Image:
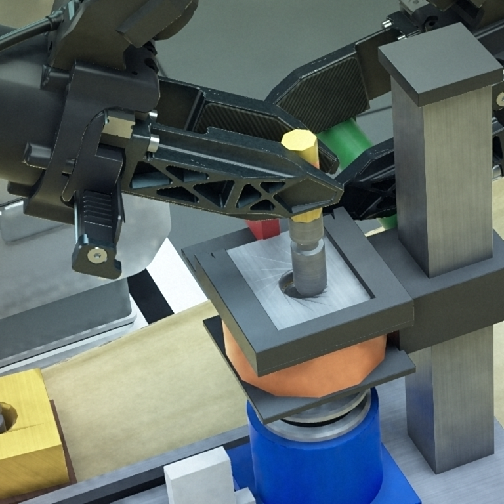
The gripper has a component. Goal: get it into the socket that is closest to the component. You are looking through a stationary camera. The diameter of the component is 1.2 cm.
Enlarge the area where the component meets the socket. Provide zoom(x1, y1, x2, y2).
zoom(240, 190, 410, 360)
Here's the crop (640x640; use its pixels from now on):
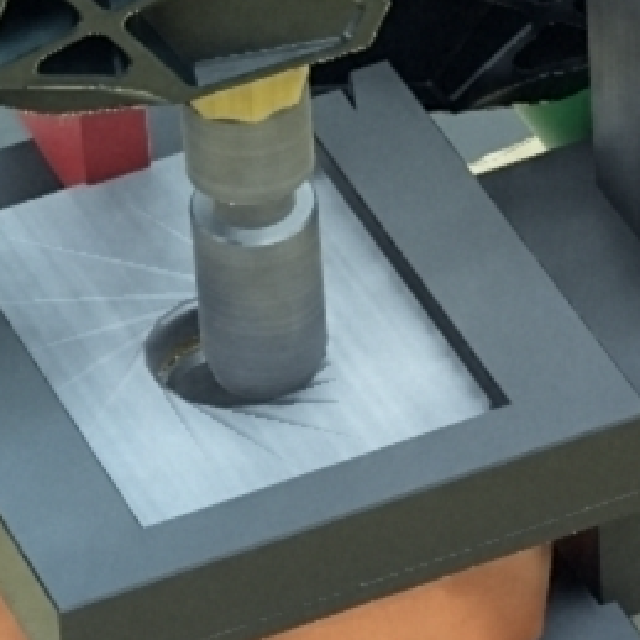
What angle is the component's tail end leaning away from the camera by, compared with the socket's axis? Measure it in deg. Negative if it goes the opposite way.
-1
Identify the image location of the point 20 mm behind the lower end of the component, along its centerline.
(253, 204)
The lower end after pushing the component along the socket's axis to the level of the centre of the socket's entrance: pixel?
(267, 372)
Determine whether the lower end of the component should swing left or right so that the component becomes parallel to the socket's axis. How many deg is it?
0°
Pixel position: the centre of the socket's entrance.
(235, 347)
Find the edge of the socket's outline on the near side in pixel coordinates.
(239, 404)
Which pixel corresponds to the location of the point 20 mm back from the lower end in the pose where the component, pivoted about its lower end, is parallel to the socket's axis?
(252, 203)
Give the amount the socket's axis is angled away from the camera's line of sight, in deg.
50
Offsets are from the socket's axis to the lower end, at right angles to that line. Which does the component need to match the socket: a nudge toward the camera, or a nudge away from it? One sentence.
It needs a nudge away from the camera.
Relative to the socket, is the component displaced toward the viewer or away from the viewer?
Toward the viewer
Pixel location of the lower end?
(266, 366)
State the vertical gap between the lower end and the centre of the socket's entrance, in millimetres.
1
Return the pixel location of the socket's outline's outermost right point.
(321, 340)
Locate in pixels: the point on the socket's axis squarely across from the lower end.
(234, 341)
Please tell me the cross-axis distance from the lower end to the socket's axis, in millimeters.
5
